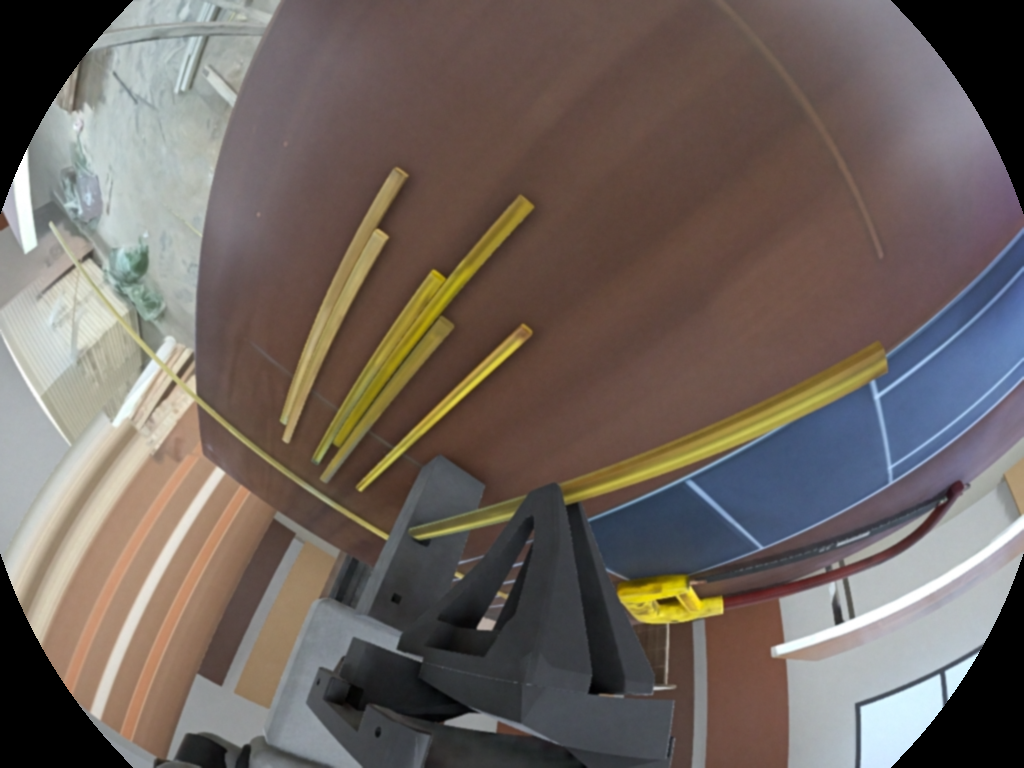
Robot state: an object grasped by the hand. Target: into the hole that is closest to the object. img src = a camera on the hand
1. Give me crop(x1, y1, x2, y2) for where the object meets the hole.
crop(360, 480, 460, 580)
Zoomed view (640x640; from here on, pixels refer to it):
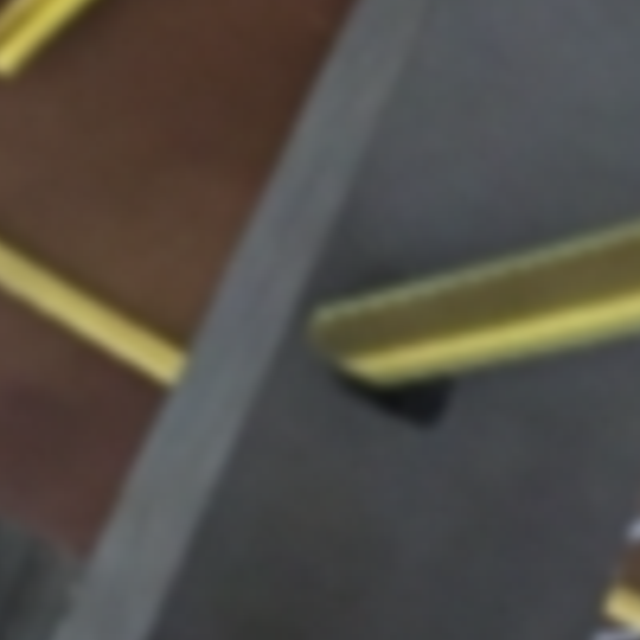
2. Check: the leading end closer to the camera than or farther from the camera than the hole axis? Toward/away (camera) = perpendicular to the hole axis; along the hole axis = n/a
Closer
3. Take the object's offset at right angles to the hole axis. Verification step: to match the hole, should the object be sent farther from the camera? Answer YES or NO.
YES
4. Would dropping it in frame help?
Yes
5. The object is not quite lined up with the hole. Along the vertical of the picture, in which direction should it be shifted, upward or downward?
Downward
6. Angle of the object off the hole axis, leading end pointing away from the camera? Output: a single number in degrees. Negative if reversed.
2
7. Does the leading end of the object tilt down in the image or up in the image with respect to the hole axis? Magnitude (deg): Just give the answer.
Up, 6 degrees
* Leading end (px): x=352, y=346
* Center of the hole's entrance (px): x=392, y=376
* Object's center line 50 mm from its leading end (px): x=626, y=283
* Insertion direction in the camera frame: [-0.62, 0.51, 0.59]
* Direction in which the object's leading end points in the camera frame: [-0.65, 0.42, 0.63]
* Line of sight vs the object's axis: 28 degrees
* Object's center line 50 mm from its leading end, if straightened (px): x=612, y=221
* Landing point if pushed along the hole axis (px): x=345, y=349
